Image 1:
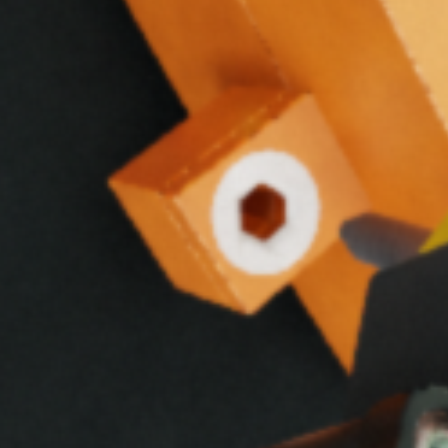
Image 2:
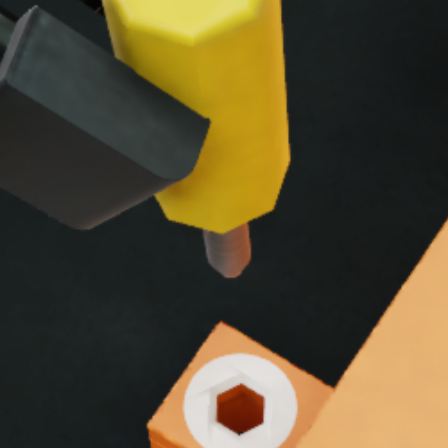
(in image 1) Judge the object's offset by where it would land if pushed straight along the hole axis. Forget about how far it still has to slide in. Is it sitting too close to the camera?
Yes
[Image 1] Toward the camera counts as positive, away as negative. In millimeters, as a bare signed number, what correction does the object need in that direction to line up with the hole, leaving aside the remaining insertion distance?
-6.6
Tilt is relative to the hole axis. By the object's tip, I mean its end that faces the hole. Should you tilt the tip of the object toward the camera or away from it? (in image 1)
toward
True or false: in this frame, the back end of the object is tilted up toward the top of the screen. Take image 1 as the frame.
False
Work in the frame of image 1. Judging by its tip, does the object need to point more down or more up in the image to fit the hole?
down
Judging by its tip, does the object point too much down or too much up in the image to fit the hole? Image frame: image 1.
up
